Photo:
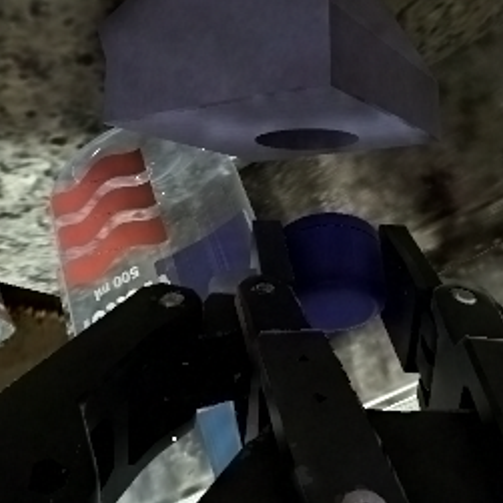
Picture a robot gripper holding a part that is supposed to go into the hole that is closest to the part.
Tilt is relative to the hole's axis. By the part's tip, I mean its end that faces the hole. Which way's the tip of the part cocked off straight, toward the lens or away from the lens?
Away
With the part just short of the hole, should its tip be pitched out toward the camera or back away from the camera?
Out toward the camera
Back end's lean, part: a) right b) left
a
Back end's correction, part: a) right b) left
b
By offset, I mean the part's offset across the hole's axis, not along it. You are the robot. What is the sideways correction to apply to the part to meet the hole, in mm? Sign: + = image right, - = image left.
-5 mm
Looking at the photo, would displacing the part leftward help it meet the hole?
Yes
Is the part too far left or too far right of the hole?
right
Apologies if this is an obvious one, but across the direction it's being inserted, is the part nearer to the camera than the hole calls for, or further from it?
nearer
